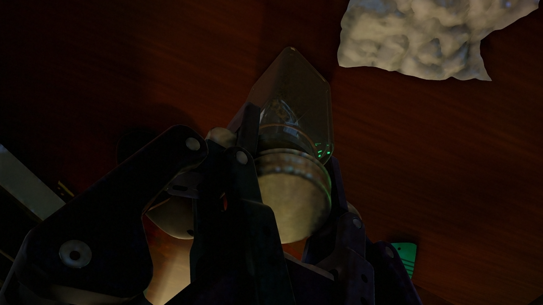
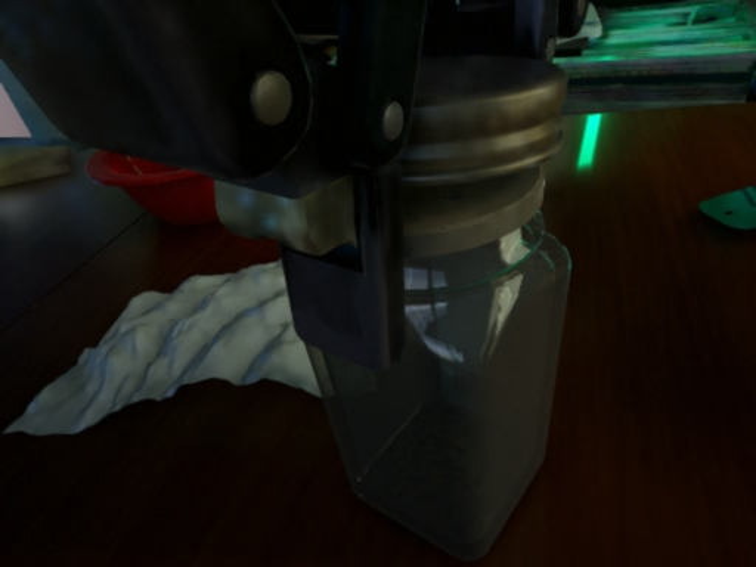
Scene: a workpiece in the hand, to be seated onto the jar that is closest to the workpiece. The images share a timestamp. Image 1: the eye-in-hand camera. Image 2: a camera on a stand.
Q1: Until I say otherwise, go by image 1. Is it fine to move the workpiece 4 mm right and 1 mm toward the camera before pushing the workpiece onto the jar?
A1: No. That move goes the wrong way. Swing the workpiece's tail end 4 degrees left and 5 degrees toward the camera, pivoting on its leading end. Move the workpiece 4 mm left and 1 mm toward the camera. Then guide it straight on.
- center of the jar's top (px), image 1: [272, 180]
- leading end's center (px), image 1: [280, 190]
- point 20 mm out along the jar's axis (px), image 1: [268, 211]
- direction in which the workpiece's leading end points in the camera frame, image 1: [0.02, -0.63, 0.78]
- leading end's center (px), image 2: [425, 143]
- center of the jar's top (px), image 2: [422, 177]
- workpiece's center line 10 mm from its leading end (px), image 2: [424, 86]
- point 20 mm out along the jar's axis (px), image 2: [410, 62]
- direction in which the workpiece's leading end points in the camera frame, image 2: [0.07, 0.85, 0.53]
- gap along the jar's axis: 5 mm
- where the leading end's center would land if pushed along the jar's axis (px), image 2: [428, 168]
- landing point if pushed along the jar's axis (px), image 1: [280, 183]

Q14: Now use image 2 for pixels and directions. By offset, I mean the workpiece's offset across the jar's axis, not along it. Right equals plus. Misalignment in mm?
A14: 1 mm

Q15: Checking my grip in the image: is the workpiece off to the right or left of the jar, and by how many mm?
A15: Right, 1 mm

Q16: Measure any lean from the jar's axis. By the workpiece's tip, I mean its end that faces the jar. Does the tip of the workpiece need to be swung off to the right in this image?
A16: Yes.

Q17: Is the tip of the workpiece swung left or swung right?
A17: It's swung left.
